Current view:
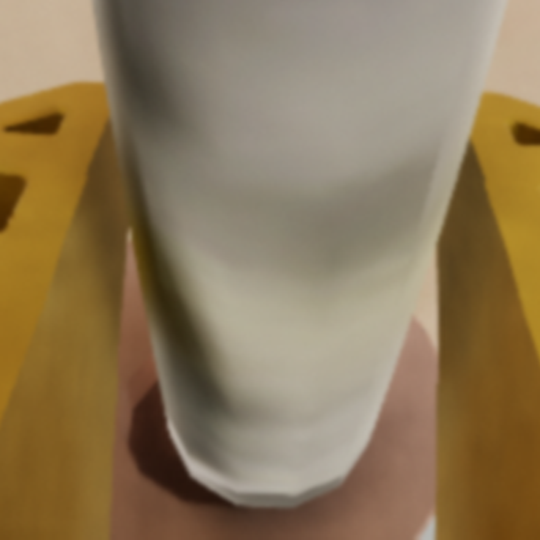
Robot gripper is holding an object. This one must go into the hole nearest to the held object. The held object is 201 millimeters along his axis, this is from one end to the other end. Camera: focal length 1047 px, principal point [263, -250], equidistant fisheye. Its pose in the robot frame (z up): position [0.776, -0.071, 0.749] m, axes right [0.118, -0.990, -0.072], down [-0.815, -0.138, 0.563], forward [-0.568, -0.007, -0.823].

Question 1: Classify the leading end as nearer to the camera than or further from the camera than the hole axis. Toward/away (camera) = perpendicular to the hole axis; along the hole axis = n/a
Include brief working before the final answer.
Leading end at [270, 418], hole at [221, 415]
Gap along the axis ≈ 2.2 mm
Pushed straight in, it lands at [269, 423]
Its miss has a component of 6.6 px nearer to the camera
Scale that way ≈ 6.53 px/mm
Offset = 6.6 / 6.53 = 1.0 mm
So: nearer
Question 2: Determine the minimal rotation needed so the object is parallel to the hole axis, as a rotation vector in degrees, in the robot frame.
[0, 1, 1]
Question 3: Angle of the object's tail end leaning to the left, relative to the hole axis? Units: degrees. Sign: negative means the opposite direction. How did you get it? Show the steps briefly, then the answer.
Leading end at [270, 418]
50 mm back along its center line: [289, 262]
If it were straight, that would be at [283, 252]
The difference has a component of 5.8 px to the right
At about 10.54 px/mm, that's 5.8 / 10.54 = 0.6 mm
Its tail end leans asin(0.6 / 50) = 1° that way, so its leading end points to the left
So: -1
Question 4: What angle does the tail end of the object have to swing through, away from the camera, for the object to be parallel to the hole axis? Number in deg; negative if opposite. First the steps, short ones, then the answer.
If it were straight, the object would be seen about 19° from end-on
It's seen about 18° from end-on
Its tail end leans 19 - 18 = 1° nearer to the camera, so its leading end points further from the camera
So: 1
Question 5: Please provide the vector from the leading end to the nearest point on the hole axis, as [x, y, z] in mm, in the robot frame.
[-0.6, 6.6, -0.6]
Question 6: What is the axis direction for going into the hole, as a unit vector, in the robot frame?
[-1.00, -0.10, 0.00]
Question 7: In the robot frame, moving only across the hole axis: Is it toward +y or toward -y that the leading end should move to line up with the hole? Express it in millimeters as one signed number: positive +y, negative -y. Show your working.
Move to the right ≈ -6.6 mm, along [0.10, -0.99, -0.06]
Move further from the camera ≈ 1.0 mm, along [-0.01, 0.06, -1.00]
y: -6.6 × -0.99 + 1.0 × 0.06 = 6.6 mm
So: 6.6
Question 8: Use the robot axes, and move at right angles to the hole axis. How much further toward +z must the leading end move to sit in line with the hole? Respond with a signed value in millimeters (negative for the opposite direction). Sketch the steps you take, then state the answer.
Move to the right ≈ -6.6 mm, along [0.10, -0.99, -0.06]
Move further from the camera ≈ 1.0 mm, along [-0.01, 0.06, -1.00]
z: -6.6 × -0.06 + 1.0 × -1.0 = -0.6 mm
So: -0.6
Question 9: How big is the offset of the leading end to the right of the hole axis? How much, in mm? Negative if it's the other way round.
6.6
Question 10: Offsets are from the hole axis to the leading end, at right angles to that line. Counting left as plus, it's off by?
-6.6 mm
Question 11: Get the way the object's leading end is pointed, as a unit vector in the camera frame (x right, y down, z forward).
[-0.03, 0.81, 0.58]
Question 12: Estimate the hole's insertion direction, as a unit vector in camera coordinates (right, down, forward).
[-0.02, 0.82, 0.57]
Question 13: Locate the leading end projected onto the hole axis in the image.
[221, 410]
